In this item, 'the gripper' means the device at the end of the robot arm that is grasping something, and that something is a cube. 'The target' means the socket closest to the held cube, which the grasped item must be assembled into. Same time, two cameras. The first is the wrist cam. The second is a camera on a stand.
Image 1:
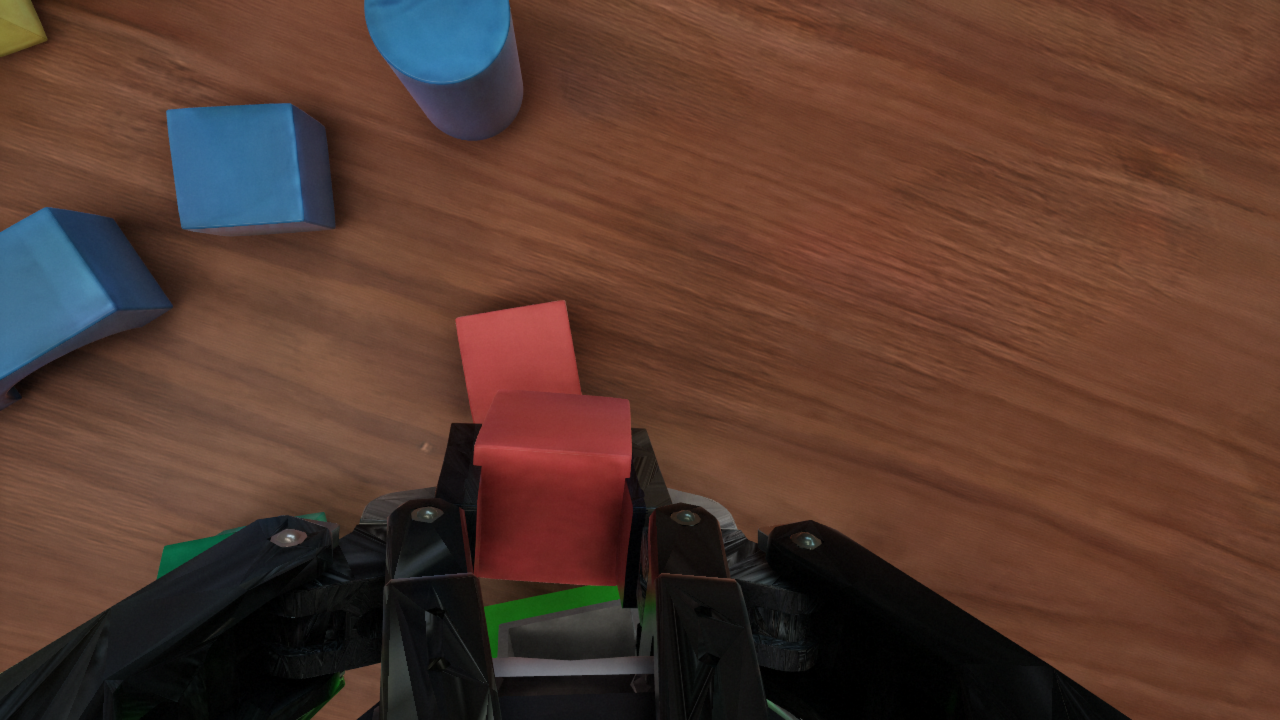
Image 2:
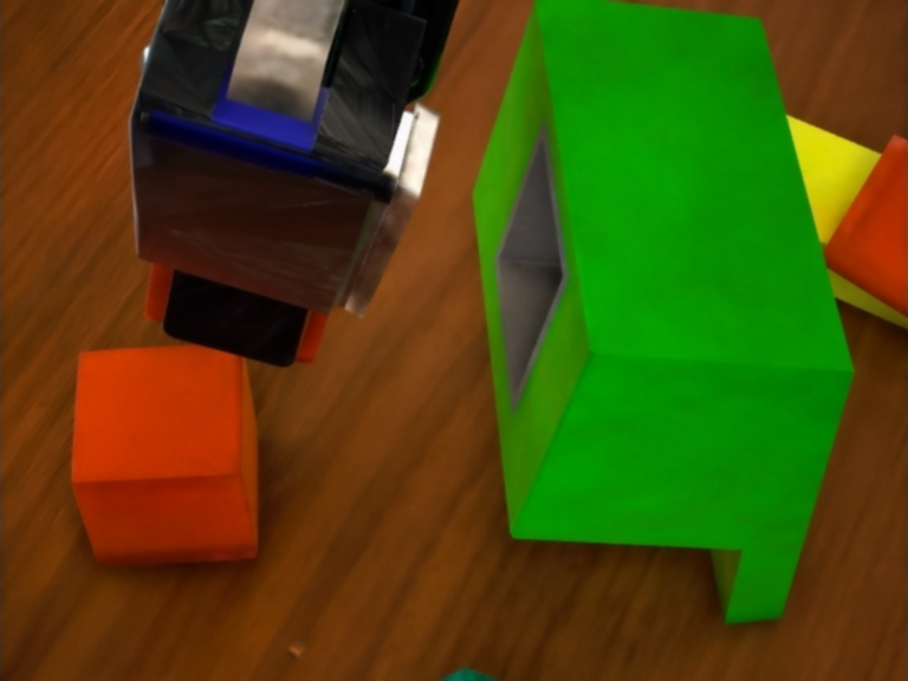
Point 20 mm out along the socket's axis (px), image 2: [410, 258]
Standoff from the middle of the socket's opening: 30.8 mm

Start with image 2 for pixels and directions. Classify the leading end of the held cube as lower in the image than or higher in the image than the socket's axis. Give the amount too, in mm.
1.0 mm higher

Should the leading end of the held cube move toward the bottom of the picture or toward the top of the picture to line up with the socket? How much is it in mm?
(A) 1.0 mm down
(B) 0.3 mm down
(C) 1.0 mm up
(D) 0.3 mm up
A
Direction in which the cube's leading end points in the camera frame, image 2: [0.96, 0.27, 0.09]
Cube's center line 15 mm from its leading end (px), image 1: [554, 478]
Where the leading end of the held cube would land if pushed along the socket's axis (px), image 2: [530, 262]

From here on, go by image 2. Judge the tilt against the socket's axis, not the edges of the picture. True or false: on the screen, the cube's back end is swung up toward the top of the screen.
True

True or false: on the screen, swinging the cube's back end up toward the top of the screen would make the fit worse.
True

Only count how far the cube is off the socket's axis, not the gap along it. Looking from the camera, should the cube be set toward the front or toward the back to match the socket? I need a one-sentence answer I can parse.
It should be set toward the back.
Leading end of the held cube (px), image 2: [346, 247]

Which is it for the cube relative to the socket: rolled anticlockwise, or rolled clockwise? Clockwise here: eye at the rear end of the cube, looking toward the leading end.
Clockwise
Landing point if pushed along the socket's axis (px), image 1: [573, 661]
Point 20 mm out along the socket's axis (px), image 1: [558, 581]
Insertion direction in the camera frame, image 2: [0.97, 0.07, 0.21]

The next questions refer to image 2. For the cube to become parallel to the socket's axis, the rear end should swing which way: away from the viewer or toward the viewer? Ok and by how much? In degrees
7.4 degrees toward

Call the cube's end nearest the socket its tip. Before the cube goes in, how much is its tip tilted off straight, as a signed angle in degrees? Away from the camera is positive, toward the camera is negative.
-7.4°
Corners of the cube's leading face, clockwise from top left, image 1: [492, 503], [618, 512], [618, 588], [468, 578]
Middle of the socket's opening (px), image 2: [528, 268]
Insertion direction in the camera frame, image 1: [0.13, 0.94, 0.31]

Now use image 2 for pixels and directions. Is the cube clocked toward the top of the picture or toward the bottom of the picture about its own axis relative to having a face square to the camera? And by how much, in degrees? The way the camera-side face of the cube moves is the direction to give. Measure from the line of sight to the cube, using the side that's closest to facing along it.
35.8 degrees up
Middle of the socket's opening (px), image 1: [573, 656]
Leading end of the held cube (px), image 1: [550, 542]

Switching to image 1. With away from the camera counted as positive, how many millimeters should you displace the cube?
1.6 mm

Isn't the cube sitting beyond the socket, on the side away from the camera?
No
